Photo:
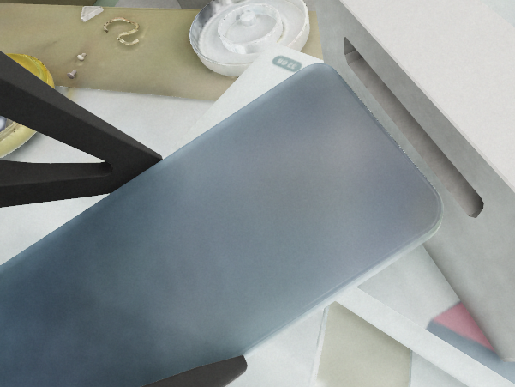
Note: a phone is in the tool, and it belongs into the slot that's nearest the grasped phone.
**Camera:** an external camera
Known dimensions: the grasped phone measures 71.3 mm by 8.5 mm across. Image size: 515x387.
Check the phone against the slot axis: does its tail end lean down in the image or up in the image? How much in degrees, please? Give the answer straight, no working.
7° down
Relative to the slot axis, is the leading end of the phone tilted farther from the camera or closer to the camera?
Closer
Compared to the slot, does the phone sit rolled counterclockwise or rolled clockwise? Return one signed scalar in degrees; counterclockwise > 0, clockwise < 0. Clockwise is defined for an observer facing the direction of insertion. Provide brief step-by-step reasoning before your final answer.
Across its leading end, its midline runs from (331,67) to (447,206)
Matched to the slot, that would run from (331,67) to (447,205)
So it's rolled about 1° clockwise
So: -1
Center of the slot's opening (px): (400,117)
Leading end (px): (381,127)
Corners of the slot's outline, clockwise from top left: (343,33), (486,204), (473,222), (345,61)
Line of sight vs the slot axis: 67°
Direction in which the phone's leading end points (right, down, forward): [0.84, -0.55, 0.00]
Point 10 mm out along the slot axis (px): (372,130)
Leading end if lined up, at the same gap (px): (382,126)
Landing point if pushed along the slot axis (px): (400,118)
